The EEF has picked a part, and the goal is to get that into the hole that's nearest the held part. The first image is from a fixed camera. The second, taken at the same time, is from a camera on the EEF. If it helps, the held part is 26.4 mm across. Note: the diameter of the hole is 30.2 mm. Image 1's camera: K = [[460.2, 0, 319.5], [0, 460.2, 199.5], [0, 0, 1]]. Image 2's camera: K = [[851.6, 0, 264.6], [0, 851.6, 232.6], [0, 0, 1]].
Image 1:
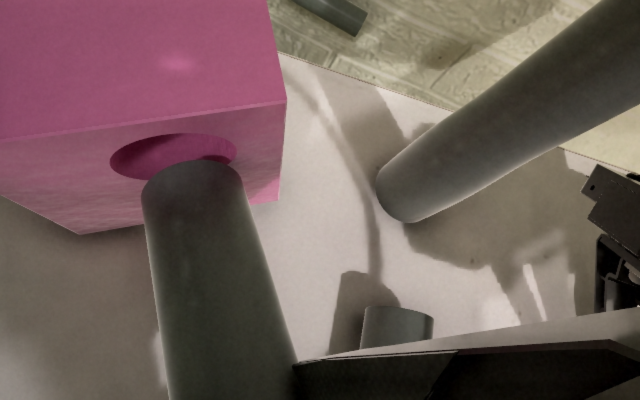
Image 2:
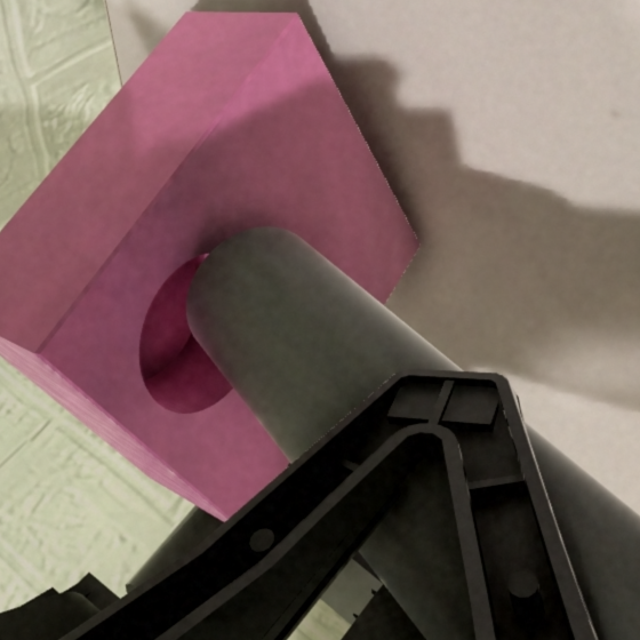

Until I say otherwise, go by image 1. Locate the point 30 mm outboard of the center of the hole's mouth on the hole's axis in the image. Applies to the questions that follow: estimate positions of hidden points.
(193, 279)
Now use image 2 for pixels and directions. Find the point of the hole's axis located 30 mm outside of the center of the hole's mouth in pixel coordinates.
(331, 382)
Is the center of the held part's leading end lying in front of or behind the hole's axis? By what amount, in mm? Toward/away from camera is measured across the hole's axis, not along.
2 mm behind
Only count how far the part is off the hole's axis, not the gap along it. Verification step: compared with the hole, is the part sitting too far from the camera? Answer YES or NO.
YES
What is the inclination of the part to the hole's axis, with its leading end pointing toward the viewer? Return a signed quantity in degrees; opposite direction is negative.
-13.5
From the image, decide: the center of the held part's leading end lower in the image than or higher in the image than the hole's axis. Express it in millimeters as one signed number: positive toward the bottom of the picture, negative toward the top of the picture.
-10
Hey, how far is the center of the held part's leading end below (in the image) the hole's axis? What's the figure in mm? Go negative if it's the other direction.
-10
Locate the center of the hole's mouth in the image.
(204, 333)
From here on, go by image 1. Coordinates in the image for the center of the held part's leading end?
(193, 193)
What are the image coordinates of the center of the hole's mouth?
(176, 159)
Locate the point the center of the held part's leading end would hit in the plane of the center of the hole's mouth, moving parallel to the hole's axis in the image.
(190, 171)
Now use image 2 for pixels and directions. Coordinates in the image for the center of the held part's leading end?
(253, 293)
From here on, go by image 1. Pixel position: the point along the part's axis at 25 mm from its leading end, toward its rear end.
(211, 274)
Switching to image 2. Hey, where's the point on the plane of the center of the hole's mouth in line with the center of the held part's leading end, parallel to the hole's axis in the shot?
(228, 285)
